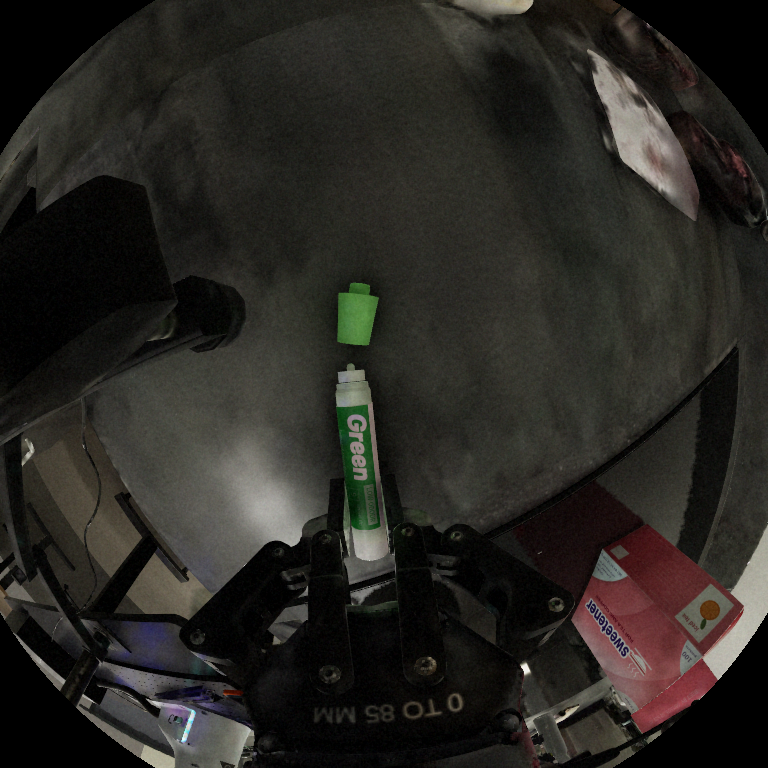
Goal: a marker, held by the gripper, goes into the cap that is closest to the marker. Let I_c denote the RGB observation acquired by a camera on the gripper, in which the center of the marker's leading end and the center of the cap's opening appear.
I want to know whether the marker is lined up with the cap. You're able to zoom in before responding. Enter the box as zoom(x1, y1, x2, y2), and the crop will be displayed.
zoom(270, 310, 410, 450)
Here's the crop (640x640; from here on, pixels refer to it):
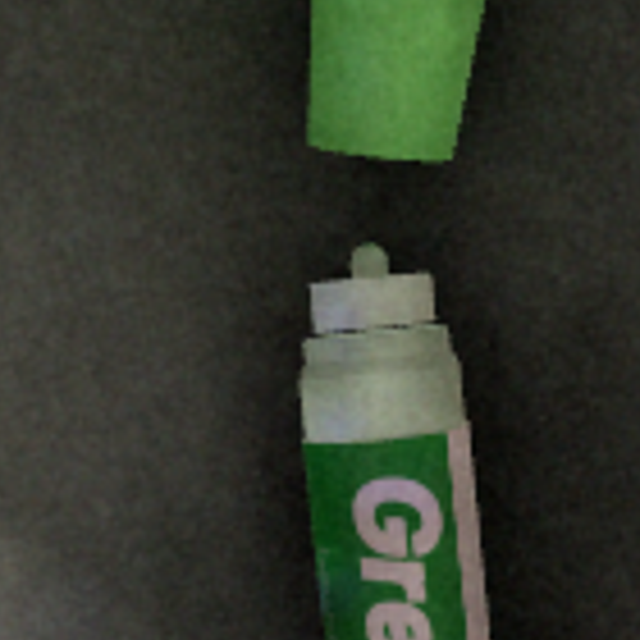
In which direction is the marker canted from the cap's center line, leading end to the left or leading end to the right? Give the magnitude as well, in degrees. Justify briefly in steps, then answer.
Leading end at (367, 243)
30 mm back along its center line: (395, 524)
If it were straight, that would be at (340, 510)
The difference has a component of 54.5 px to the right
At about 9.19 px/mm, that's 54.5 / 9.19 = 5.9 mm
Its tail end leans asin(5.9 / 30) = 11° that way, so its leading end points to the left
=> Left, 11°
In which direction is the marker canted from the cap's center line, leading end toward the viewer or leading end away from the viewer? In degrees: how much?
Away, 11°
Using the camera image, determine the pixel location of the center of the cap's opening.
(380, 150)
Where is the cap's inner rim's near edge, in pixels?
(379, 156)
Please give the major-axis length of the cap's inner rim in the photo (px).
132 px
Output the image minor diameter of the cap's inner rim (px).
12 px
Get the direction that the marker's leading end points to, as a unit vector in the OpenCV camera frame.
[-0.09, -0.99, -0.04]
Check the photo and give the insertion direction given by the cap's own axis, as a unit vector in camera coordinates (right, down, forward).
[0.12, -0.97, -0.21]
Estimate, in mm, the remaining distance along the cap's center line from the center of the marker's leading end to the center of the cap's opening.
10.0 mm
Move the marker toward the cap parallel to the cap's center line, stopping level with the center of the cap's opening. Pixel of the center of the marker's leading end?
(377, 149)
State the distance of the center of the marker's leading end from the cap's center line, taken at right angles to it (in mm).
0.7 mm
